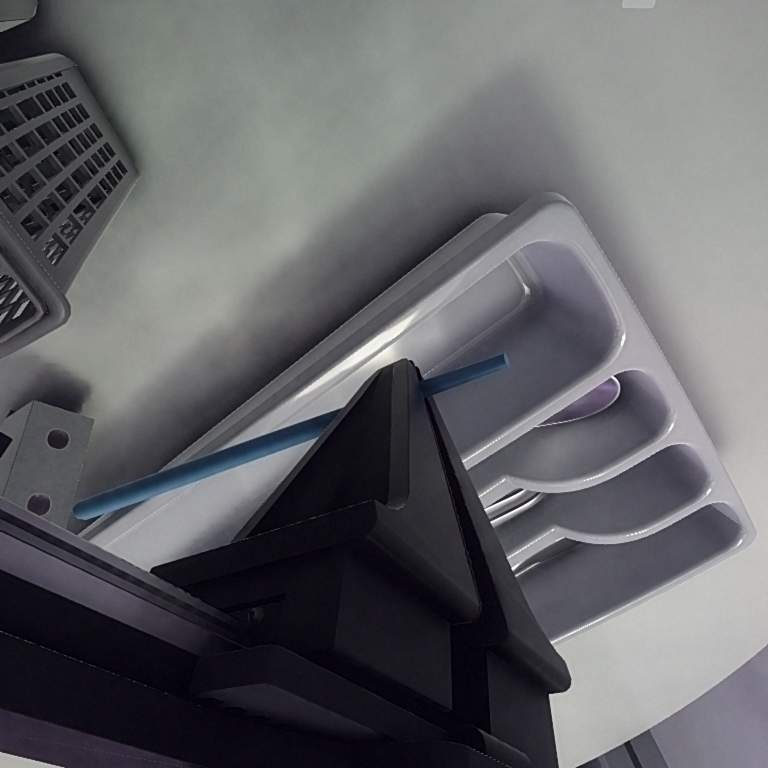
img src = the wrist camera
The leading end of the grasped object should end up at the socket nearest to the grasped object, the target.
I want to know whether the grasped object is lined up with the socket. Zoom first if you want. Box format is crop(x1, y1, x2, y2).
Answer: crop(0, 470, 130, 600)
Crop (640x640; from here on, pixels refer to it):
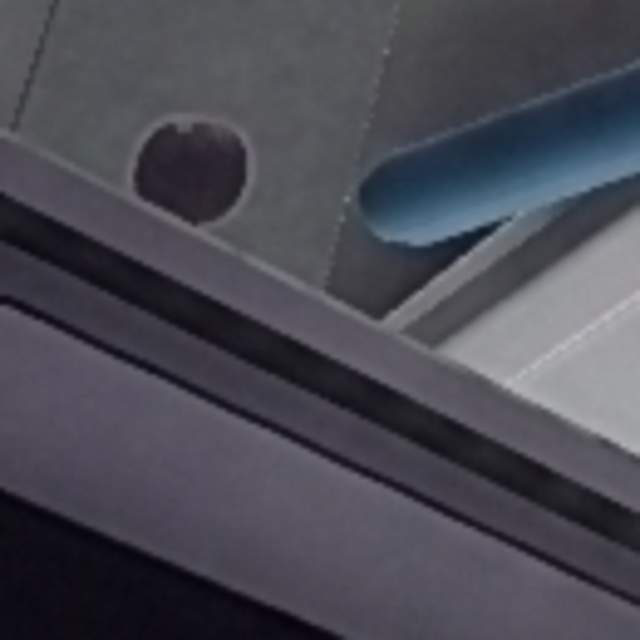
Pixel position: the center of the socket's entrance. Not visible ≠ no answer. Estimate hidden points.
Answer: [191, 172]
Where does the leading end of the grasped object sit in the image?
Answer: [404, 200]
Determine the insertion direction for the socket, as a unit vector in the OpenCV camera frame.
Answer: [-0.77, 0.29, 0.57]
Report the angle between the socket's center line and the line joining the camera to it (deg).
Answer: 22 deg
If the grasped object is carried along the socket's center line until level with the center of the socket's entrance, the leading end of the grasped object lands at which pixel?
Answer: [218, 265]
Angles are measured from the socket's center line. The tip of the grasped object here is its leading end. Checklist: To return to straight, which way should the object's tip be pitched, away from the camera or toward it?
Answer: The tip should be pitched 6° away from the camera.
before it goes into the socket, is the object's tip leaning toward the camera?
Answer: yes
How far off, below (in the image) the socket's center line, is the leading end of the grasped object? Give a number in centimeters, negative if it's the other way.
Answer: 0.85
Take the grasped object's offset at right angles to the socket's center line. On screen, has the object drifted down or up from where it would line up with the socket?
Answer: Down
